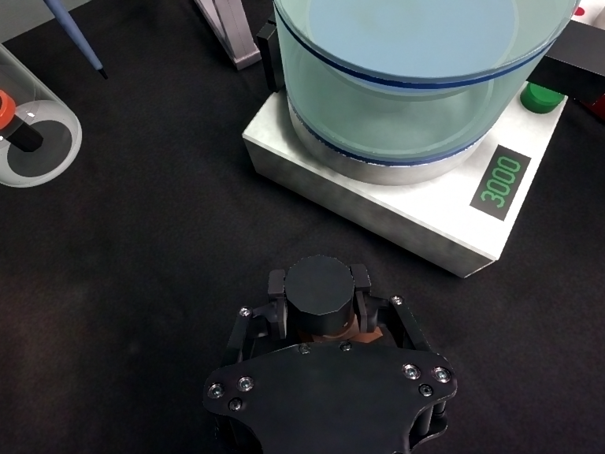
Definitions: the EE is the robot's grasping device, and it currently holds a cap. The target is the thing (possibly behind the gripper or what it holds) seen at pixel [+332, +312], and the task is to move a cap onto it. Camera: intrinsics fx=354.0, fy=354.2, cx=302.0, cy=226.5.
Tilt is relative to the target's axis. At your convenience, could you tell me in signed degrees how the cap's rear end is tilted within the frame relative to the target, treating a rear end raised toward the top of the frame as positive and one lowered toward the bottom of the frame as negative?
+22.5°

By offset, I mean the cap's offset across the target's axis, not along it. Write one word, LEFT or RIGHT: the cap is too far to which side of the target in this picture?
LEFT

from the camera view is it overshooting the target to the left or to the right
to the left

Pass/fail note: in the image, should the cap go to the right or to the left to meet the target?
To the right

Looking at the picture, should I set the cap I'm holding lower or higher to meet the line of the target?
lower

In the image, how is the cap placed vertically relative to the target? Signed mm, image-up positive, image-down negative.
+2.8 mm

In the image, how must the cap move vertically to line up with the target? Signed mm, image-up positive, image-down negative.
-2.8 mm
